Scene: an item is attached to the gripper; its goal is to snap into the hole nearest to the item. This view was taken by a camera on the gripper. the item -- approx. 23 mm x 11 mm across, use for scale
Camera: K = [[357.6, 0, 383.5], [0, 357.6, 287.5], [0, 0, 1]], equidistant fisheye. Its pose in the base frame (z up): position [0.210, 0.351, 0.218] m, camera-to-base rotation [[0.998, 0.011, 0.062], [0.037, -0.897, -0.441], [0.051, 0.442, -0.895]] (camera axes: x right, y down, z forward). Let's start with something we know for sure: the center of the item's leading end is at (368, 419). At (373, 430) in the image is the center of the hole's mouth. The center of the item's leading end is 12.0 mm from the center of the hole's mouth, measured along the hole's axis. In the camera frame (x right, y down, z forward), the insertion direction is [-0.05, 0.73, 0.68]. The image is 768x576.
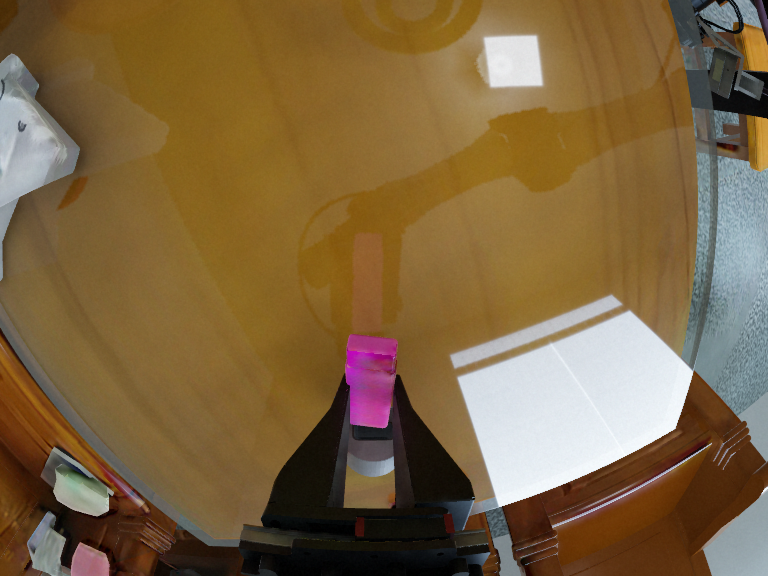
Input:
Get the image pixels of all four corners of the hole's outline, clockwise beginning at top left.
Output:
(354, 422), (392, 422), (393, 439), (354, 439)

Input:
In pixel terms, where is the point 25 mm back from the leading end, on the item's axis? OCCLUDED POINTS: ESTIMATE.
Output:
(369, 401)

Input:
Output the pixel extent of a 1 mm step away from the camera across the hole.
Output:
1.4

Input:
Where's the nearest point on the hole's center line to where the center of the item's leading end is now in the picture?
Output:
(374, 422)

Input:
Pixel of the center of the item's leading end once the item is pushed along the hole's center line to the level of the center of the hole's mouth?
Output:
(368, 427)

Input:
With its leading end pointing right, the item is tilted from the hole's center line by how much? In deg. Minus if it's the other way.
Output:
-0.4

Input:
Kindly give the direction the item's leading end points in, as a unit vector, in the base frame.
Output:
[0.00, -0.94, -0.33]

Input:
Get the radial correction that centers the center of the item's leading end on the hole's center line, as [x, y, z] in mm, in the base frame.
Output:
[3.3, -0.6, 2.0]

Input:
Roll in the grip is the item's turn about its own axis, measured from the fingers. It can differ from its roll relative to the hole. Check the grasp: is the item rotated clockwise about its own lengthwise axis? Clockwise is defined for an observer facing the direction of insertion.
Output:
Yes

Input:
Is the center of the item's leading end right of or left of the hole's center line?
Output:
Left

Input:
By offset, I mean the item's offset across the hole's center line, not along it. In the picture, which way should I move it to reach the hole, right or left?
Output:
right

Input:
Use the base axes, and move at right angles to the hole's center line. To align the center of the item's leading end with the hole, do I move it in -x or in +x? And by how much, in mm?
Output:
3 mm +x

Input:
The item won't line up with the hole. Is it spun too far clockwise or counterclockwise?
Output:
It's spun 7.6° too far clockwise.

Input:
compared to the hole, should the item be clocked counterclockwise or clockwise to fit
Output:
counterclockwise

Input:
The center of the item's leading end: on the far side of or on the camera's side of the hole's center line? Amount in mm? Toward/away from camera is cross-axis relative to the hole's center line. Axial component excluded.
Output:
2 mm to the far side

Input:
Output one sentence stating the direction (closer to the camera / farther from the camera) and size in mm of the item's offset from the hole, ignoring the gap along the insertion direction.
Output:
The item is 2 mm farther from the camera.

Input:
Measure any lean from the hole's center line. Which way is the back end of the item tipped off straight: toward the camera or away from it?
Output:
The back end is tipped toward the camera.
